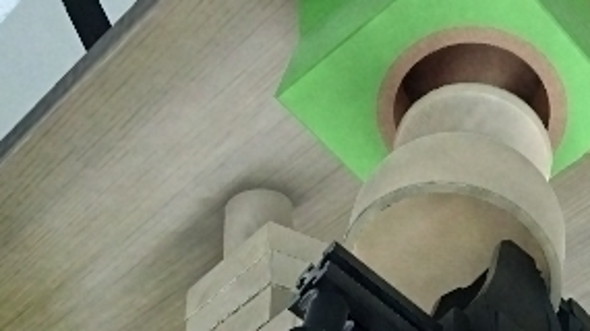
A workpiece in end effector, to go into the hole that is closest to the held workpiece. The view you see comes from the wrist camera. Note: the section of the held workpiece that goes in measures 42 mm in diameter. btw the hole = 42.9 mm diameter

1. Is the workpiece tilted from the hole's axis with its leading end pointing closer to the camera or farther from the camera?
Farther
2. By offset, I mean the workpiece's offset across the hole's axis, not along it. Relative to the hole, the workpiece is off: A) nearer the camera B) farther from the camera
B
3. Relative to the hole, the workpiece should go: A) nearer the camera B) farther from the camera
A
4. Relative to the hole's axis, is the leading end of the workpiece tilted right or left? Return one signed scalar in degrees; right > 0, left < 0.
5
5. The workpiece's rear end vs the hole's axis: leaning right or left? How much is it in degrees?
5 degrees left
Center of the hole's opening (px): (471, 114)
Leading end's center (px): (472, 154)
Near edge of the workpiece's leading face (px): (471, 81)
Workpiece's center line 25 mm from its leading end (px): (463, 202)
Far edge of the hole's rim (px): (472, 181)
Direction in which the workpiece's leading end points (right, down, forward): [0.13, -0.38, 0.92]
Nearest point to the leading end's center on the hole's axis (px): (471, 135)
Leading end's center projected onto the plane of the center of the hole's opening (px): (471, 133)
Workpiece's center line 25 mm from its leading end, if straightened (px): (472, 207)
